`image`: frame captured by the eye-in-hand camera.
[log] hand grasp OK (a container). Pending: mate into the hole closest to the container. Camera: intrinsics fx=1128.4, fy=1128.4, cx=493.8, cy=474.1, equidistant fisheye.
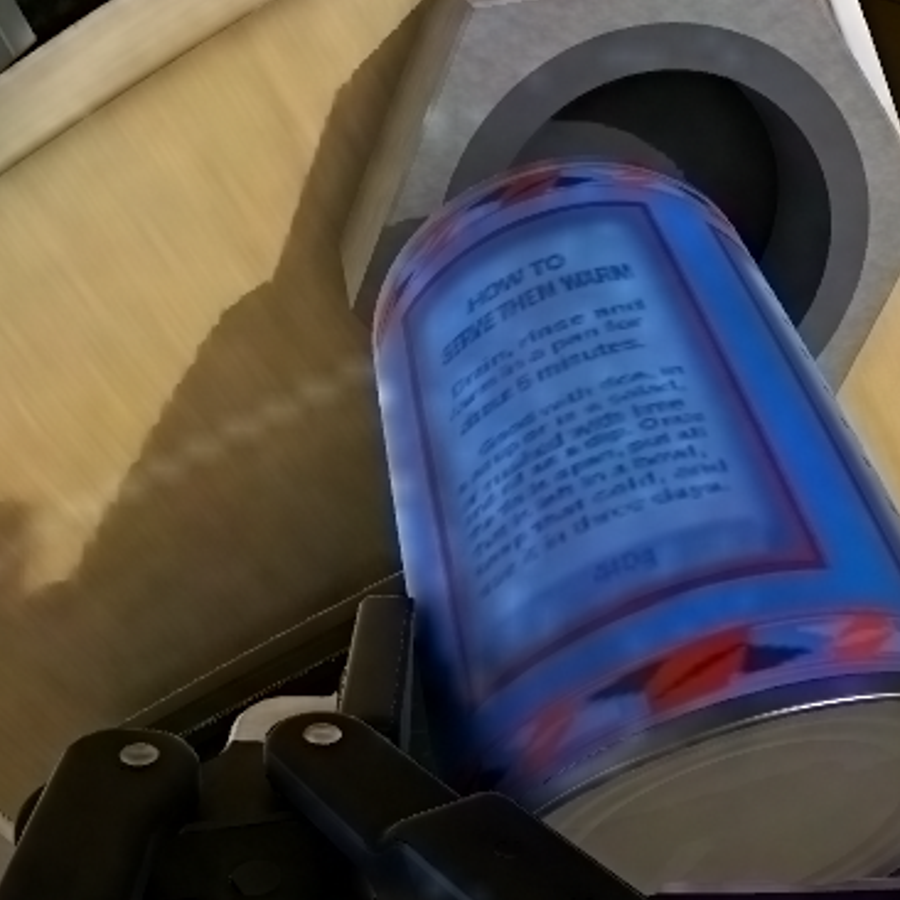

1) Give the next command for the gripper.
Swing the container's tail end 12.7° toward the top of the picture, pivoting on its leading end. Shift the container 27.9 mm to the right and 4.6 mm toward the top of the picture. Then guide it straight in.
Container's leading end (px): (565, 325)
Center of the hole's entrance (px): (664, 250)
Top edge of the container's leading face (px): (581, 154)
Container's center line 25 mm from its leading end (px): (595, 410)
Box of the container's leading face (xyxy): [372, 154, 748, 465]
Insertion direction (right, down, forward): [-0.18, -0.52, 0.84]
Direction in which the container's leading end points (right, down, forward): [-0.17, -0.69, 0.70]
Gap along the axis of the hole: 24.8 mm
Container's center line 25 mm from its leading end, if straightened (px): (599, 383)
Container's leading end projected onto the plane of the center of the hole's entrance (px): (537, 277)
